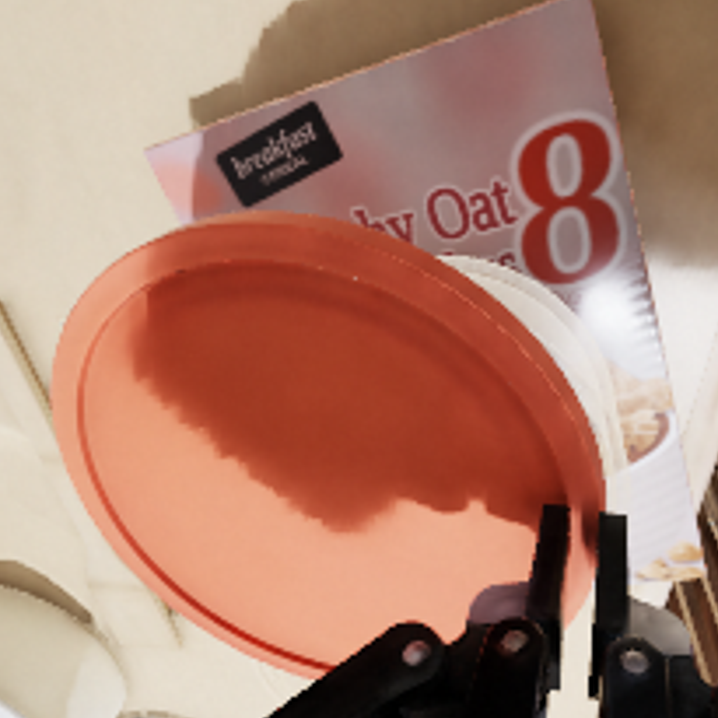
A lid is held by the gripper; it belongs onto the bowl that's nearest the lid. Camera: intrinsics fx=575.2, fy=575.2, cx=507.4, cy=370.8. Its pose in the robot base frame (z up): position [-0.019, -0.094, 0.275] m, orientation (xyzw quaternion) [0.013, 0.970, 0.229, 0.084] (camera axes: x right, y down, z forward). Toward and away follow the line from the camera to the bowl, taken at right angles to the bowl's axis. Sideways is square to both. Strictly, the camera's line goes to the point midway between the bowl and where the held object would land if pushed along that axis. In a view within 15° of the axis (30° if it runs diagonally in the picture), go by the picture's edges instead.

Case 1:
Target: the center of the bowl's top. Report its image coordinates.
(413,498)

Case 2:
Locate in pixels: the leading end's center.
(329,488)

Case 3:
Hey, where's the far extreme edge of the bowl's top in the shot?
(340,616)

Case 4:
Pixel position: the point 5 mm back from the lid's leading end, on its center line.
(321,499)

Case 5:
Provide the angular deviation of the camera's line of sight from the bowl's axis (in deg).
43°

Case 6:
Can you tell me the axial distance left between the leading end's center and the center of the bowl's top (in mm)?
28.2 mm

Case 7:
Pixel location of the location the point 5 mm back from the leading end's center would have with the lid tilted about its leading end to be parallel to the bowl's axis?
(322,499)

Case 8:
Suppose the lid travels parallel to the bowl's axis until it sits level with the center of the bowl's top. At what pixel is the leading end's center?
(365,436)

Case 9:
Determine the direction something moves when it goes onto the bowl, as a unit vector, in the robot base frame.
[0.00, 0.00, -1.00]

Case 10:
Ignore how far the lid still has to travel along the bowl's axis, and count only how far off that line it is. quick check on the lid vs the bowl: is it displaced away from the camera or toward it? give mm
toward the camera, 14.5 mm

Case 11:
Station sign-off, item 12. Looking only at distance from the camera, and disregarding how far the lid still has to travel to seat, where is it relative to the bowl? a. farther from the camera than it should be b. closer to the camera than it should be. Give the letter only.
b

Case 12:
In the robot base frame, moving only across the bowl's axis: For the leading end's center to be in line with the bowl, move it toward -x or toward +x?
-x

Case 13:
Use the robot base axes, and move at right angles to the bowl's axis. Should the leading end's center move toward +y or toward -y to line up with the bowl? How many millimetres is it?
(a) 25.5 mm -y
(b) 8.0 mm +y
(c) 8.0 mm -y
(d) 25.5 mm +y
d

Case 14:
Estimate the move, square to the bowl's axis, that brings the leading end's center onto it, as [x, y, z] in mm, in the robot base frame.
[-13.2, 25.5, 0.0]

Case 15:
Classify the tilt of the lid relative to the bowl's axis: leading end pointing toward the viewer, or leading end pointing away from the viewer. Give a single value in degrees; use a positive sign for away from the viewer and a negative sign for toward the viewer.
-1

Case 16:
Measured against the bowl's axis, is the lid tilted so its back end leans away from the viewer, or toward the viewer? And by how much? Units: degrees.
Away, 1°
